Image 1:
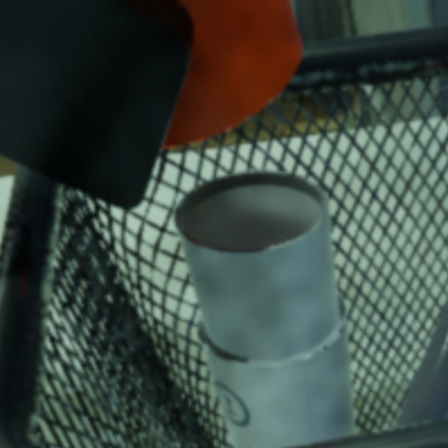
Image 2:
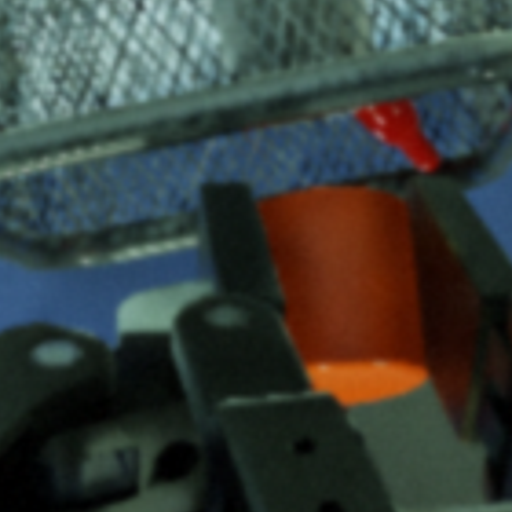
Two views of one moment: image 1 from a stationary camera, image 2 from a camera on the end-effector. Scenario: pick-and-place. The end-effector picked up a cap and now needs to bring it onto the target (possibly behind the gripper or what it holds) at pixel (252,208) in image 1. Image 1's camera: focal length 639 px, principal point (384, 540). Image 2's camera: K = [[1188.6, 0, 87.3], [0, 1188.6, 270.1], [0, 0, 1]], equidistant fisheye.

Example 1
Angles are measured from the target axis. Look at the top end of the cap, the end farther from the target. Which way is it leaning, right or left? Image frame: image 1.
Left

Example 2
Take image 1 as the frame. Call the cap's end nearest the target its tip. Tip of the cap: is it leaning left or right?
Right.

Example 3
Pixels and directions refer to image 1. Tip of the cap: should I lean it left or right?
Left.

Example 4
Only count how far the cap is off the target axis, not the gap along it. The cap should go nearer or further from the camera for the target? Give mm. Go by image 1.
Further, 2.1 mm.

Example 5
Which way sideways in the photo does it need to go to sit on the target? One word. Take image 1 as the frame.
right

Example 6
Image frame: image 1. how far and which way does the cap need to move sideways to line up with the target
3.2 mm right

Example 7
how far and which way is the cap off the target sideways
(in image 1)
3.2 mm left

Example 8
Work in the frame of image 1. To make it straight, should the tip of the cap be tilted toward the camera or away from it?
The tip should be tilted 5.0° toward the camera.

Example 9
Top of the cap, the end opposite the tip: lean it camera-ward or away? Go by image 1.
Away
